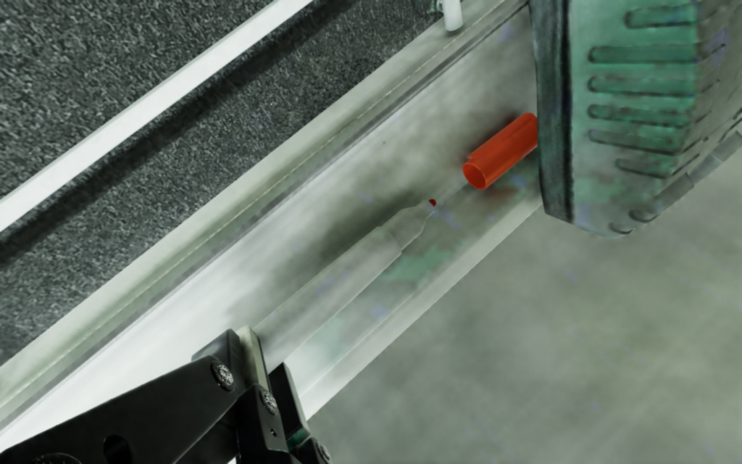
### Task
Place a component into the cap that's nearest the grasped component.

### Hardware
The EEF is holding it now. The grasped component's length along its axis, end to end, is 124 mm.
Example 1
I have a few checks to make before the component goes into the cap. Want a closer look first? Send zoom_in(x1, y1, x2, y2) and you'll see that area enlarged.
zoom_in(380, 120, 510, 250)
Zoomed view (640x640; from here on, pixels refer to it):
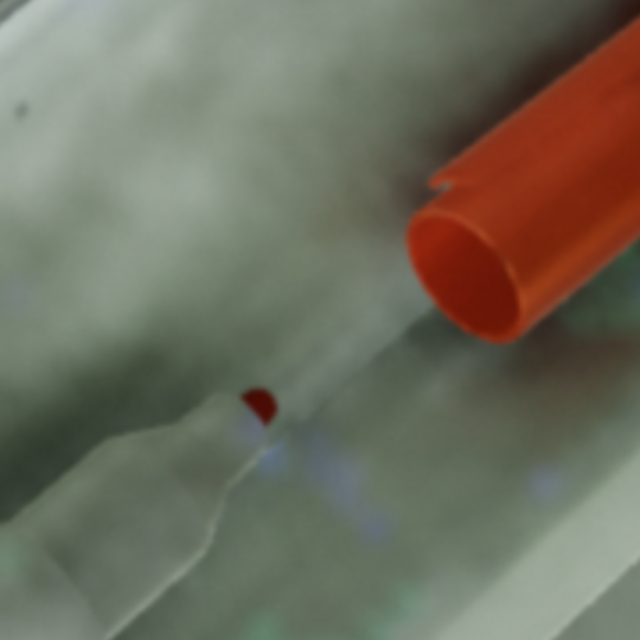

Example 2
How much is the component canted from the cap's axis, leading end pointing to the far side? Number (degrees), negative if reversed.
6

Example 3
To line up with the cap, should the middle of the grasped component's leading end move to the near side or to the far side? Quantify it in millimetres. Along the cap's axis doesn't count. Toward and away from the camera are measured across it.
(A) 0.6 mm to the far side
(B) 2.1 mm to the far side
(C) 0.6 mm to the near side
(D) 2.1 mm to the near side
B

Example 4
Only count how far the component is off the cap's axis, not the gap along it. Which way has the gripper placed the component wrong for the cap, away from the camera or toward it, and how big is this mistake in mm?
Toward the camera, 2.1 mm.
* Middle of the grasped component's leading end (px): [269, 397]
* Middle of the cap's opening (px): [465, 276]
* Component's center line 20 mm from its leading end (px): [122, 524]
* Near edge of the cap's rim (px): [496, 253]
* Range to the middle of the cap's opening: 18.1 cm
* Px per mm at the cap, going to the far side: 5.3
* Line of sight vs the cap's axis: 60 degrees

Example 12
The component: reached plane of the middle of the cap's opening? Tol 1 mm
No
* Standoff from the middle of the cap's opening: 25.0 mm
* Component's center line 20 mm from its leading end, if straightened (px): [110, 521]
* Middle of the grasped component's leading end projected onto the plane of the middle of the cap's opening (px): [457, 249]
